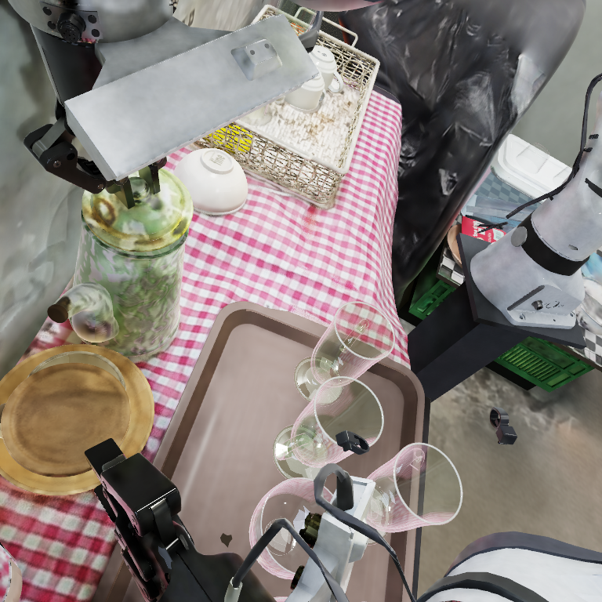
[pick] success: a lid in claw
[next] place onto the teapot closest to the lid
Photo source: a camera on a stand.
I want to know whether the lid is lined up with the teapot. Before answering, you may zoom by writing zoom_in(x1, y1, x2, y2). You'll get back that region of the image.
zoom_in(30, 120, 240, 330)
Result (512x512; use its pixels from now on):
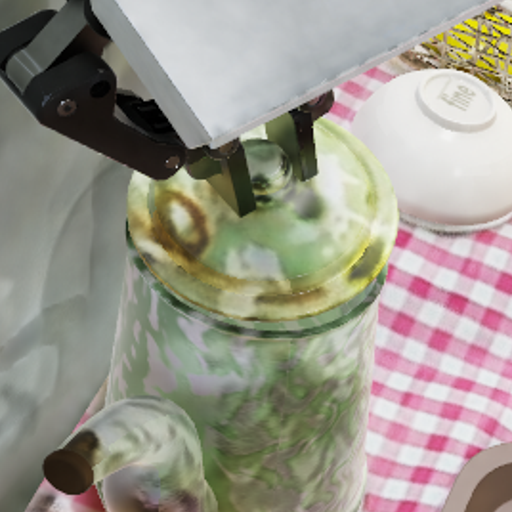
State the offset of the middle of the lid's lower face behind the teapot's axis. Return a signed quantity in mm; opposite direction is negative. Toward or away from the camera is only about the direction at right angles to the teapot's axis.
-0.2
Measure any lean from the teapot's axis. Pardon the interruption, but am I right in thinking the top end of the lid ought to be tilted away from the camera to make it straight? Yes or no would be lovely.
Yes
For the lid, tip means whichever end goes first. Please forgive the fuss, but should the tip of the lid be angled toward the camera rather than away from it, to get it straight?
Yes
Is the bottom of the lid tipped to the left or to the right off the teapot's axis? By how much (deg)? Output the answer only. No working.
9 degrees right
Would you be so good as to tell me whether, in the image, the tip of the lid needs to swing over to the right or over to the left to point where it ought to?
It needs to swing 9° over to the left.
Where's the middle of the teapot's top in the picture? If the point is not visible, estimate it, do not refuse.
(262,238)
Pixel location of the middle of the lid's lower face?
(266,211)
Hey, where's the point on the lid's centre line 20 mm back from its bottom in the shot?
(261,181)
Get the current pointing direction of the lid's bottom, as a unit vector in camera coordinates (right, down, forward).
[-0.21, 0.38, 0.90]
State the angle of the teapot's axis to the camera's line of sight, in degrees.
43
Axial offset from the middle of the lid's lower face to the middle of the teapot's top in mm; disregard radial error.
15.5 mm
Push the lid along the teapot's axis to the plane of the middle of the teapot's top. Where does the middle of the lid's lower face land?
(263,239)
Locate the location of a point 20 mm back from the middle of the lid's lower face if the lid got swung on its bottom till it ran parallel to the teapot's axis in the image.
(271,174)
